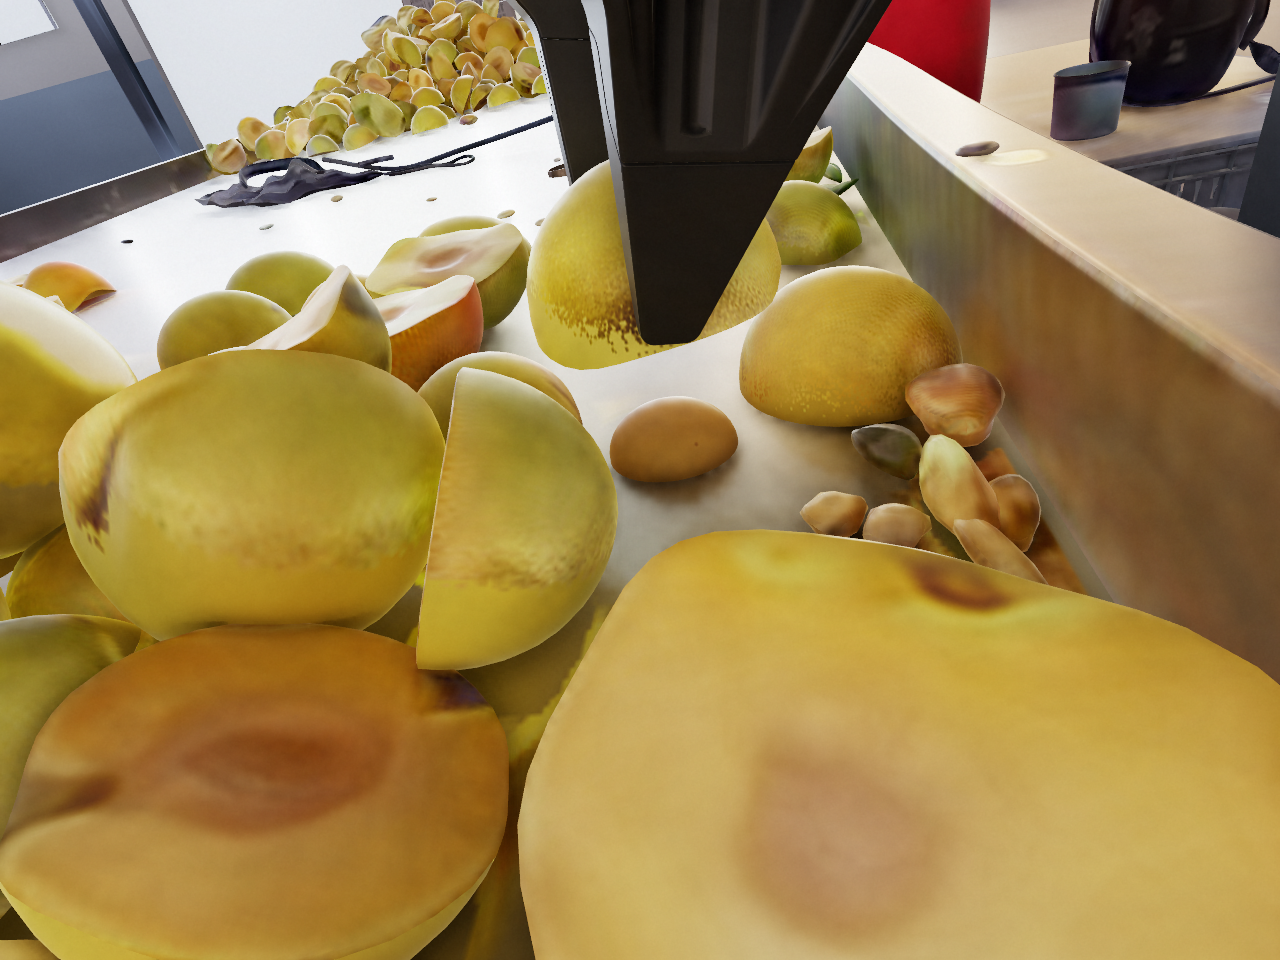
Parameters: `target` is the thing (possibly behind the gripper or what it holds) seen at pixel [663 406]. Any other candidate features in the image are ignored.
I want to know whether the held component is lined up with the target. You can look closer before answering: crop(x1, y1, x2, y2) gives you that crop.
crop(480, 130, 890, 540)
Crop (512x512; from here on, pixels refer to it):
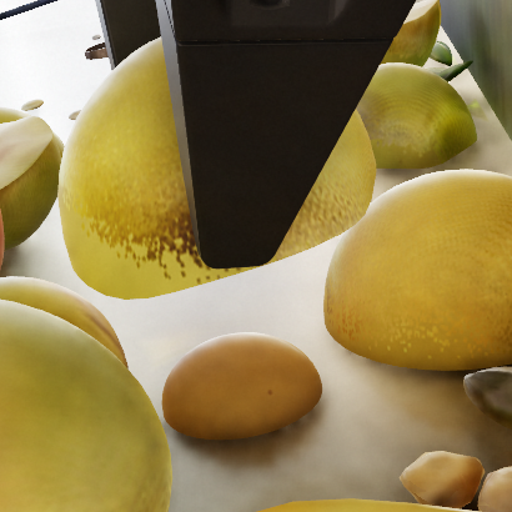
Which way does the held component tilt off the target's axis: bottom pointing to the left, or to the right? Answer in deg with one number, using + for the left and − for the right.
-4
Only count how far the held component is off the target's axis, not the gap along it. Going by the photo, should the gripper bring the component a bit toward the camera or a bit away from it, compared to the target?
A bit away from the camera, 2.7 mm.
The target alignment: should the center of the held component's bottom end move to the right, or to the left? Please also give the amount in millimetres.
left, 3.2 mm
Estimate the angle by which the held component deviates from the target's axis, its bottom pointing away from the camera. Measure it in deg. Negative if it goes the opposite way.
0
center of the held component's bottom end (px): x=218, y=215
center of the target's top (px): x=229, y=344
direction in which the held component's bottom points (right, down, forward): [0.27, 0.79, 0.55]
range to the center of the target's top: 18.0 cm
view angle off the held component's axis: 70°
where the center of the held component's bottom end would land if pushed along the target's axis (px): x=245, y=347
